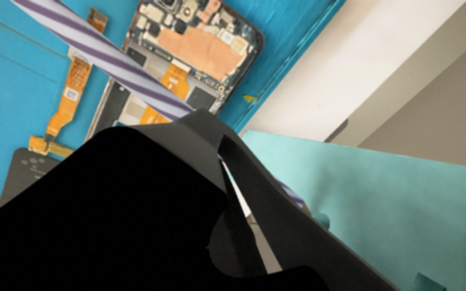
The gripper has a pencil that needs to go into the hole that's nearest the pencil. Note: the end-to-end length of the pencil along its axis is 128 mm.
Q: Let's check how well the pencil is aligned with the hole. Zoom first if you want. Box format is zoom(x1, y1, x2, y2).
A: zoom(270, 190, 370, 290)
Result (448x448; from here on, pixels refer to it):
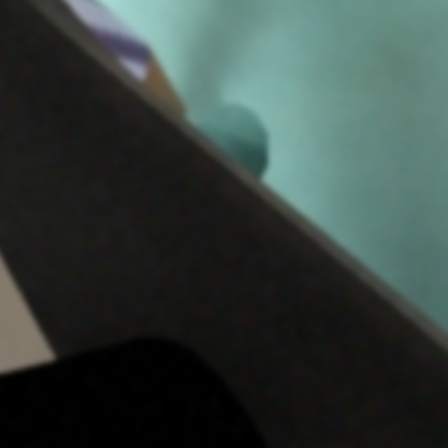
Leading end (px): [172, 116]

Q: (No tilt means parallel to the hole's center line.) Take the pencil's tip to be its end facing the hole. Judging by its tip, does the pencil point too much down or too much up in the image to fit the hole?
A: down

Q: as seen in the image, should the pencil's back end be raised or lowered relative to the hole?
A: it should be lowered.
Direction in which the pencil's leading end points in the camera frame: [0.72, 0.59, 0.37]
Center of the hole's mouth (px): [226, 153]
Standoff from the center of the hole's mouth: 2.9 mm

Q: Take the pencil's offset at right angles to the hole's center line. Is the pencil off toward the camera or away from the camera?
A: away from the camera

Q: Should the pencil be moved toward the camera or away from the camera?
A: toward the camera
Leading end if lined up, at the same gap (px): [202, 144]
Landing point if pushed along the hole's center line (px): [195, 125]
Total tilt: 12°
